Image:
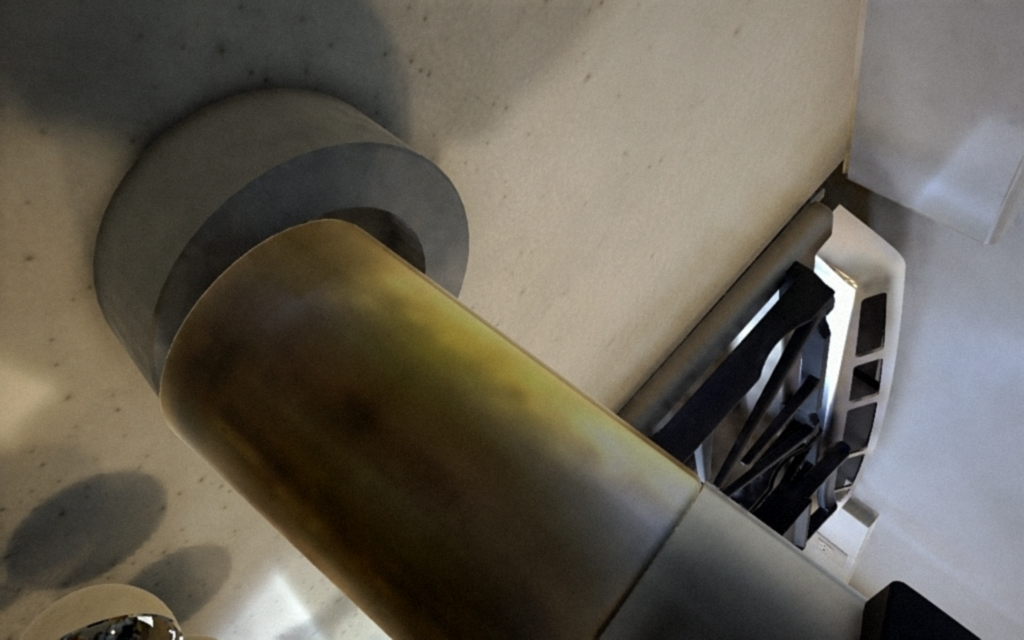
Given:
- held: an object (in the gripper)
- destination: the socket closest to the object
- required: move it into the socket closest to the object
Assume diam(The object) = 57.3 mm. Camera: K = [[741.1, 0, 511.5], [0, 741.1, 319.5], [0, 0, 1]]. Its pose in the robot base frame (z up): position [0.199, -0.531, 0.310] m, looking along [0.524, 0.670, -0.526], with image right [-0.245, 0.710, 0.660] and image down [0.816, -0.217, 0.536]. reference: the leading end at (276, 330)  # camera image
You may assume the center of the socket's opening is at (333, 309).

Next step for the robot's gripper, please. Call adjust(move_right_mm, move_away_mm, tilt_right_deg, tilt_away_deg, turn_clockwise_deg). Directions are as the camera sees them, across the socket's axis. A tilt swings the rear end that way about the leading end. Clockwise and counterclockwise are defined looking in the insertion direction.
adjust(12.8, 23.8, -6, -13, 0)

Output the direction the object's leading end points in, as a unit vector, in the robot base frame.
[-0.11, -0.23, -0.97]

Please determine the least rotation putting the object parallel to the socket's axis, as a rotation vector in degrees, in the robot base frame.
[13, -6, 0]

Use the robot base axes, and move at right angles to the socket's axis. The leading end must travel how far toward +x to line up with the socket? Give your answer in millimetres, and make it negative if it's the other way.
11

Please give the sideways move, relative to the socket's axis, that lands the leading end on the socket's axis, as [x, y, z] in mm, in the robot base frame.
[10.6, 24.8, 0.0]

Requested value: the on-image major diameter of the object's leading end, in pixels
274 px

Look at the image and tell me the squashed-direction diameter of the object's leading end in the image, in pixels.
142 px

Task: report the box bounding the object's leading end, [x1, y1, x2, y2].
[156, 216, 370, 437]

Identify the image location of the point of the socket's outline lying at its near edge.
(273, 242)

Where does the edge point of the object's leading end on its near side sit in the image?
(217, 272)

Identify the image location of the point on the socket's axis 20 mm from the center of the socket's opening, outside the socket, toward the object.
(377, 353)

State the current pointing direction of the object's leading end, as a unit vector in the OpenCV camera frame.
[-0.77, -0.56, 0.30]

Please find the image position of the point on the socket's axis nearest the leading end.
(366, 342)
